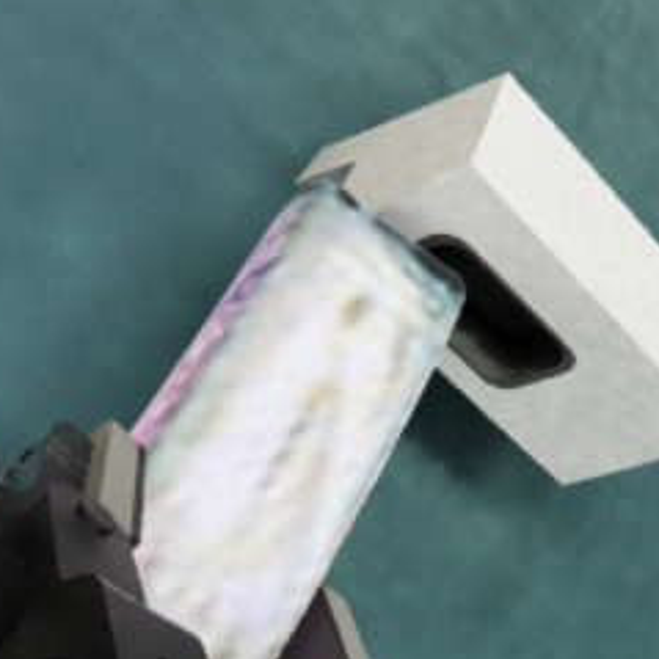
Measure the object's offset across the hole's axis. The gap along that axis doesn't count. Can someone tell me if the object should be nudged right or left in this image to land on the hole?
It should be nudged right.

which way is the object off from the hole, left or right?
left

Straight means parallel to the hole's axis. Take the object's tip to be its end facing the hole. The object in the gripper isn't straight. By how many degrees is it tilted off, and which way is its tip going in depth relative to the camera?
2°, tip toward the camera

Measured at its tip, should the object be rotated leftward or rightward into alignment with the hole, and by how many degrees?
Leftward, 2°

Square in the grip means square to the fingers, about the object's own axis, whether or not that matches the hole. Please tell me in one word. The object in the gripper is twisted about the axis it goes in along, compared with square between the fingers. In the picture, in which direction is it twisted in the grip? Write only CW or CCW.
CCW

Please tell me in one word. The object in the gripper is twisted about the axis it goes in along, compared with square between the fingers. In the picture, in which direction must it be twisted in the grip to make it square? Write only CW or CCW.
CW

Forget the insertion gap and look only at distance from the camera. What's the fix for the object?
Move it away from the camera.

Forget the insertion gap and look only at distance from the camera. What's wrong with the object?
Too close to the camera.

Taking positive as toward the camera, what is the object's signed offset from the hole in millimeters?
+11.0 mm

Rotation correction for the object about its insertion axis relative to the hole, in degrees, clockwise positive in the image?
+13
